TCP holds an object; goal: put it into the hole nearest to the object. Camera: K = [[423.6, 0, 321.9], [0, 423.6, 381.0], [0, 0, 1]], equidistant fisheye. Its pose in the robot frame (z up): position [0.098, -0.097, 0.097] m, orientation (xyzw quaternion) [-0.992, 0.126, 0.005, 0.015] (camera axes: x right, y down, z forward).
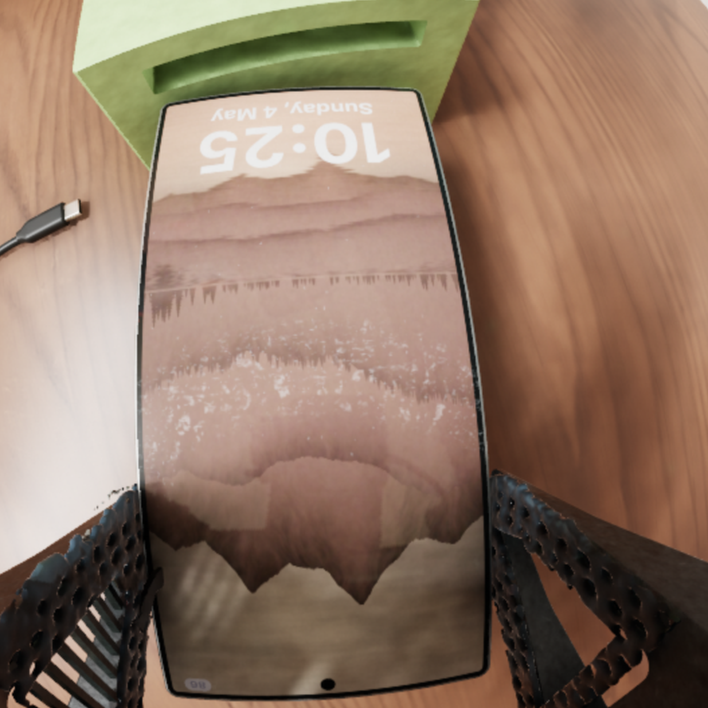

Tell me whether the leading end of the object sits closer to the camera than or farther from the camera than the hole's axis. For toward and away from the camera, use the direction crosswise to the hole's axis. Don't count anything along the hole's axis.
farther
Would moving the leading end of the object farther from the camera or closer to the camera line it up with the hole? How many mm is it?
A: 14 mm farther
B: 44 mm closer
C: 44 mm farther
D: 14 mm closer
D
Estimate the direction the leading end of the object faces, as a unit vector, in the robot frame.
[0.19, 0.97, -0.12]
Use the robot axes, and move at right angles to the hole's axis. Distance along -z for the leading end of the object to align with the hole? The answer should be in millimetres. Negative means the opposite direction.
-14
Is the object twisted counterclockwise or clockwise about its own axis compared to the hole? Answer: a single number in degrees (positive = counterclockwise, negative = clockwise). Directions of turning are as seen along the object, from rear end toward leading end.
-2
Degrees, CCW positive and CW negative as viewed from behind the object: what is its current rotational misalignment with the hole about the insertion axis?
-2°
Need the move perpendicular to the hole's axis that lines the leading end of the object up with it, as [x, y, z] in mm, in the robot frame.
[0.8, 0.0, 14.2]
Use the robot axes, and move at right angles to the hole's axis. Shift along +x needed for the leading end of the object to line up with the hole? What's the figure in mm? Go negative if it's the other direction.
1
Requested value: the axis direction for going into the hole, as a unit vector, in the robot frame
[0.03, 1.00, 0.00]
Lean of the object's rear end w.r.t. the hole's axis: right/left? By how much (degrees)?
left, 9 deg
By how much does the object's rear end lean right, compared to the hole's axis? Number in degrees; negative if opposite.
-9
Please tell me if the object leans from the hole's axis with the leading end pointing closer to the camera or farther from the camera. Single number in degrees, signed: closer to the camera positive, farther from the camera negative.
-8
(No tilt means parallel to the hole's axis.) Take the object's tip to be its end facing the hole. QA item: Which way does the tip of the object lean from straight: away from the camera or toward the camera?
The tip leans 8° away from the camera.
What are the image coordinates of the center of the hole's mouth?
(287, 47)
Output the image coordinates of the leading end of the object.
(293, 95)
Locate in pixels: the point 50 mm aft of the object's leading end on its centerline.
(297, 232)
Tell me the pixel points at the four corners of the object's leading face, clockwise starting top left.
(167, 99), (419, 87), (414, 105), (174, 117)
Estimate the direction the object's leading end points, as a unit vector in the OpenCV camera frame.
[-0.05, -0.99, 0.15]
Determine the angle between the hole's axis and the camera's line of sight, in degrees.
43 deg
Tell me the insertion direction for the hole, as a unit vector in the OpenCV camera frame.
[-0.22, -0.98, 0.03]
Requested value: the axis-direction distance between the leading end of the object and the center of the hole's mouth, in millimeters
8 mm
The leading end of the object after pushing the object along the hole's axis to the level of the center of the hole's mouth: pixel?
(288, 78)
